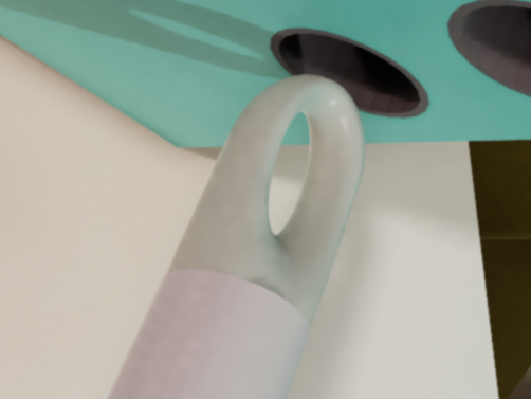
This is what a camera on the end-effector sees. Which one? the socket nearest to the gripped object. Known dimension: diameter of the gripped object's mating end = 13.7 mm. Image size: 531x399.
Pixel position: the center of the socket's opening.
(349, 75)
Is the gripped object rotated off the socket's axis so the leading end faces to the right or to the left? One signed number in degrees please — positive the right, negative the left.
-2
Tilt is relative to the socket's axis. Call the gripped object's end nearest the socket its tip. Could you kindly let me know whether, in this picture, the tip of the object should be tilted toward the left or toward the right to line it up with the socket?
The tip should be tilted toward the right.
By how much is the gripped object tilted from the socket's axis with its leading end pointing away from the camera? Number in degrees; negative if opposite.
12
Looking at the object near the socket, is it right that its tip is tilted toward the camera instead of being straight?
No
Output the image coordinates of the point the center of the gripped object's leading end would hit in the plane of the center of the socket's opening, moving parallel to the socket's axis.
(332, 69)
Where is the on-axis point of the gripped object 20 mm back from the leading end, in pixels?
(254, 261)
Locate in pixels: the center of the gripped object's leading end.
(324, 86)
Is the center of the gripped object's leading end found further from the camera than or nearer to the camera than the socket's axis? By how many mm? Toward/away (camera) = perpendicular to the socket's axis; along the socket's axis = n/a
Further, 0.5 mm
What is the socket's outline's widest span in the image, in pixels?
152 px
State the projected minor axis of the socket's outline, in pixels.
57 px
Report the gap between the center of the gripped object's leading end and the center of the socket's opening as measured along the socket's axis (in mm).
2.0 mm
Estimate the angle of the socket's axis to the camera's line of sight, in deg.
68 degrees
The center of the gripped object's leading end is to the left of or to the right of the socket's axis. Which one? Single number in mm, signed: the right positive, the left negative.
-1.8
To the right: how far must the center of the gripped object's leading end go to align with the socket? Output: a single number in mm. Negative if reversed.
1.8
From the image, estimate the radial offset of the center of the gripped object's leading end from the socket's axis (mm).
1.9 mm
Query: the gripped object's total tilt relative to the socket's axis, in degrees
13 degrees
